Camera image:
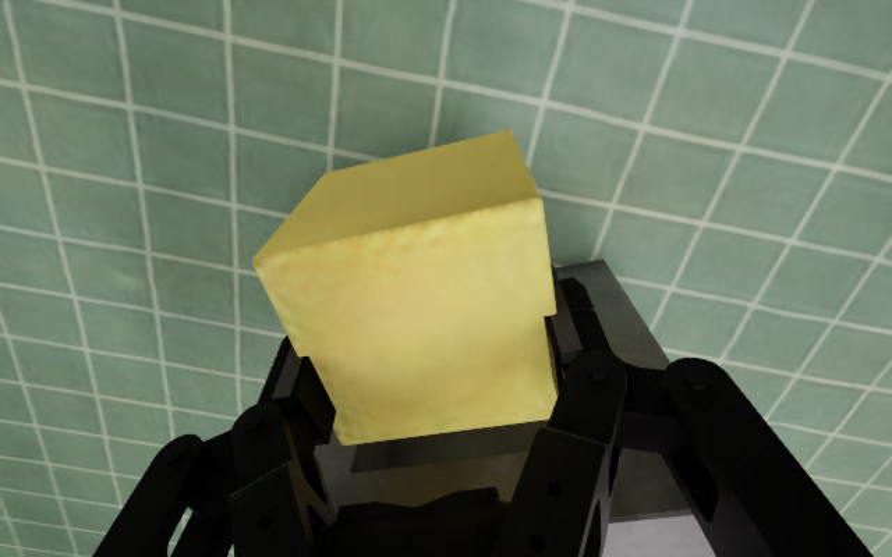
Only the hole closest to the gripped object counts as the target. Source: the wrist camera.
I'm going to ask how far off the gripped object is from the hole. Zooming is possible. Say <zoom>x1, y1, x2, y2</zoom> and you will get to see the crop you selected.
<zoom>140, 17, 680, 557</zoom>
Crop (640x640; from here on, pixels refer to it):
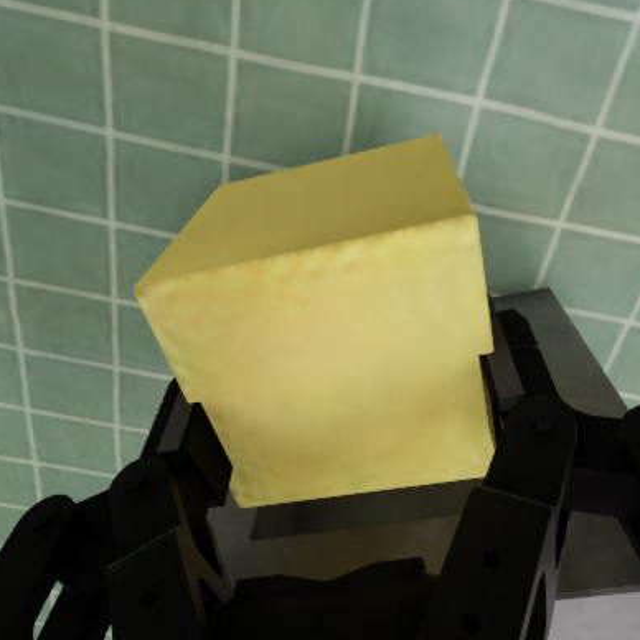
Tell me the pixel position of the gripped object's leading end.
(371, 406)
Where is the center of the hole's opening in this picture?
(379, 438)
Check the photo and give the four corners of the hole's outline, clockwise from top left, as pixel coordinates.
(289, 392), (476, 361), (516, 508), (248, 541)
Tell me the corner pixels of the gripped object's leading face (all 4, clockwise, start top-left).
(279, 360), (470, 329), (510, 475), (238, 510)
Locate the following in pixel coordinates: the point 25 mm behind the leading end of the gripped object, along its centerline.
(353, 342)
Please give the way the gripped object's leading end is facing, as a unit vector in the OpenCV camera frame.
[0.21, 0.84, 0.49]
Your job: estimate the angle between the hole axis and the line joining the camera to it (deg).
50.3°
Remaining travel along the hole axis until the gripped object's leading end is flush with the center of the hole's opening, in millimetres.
14 mm
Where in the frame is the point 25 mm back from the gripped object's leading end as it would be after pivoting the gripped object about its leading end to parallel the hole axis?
(353, 339)
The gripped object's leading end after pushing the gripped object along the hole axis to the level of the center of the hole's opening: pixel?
(380, 439)
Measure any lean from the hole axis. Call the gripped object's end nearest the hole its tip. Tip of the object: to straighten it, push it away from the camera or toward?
Toward
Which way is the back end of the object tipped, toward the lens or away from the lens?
Toward the lens
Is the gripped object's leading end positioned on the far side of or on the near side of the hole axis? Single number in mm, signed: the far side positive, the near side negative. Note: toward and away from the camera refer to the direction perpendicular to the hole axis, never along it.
-1
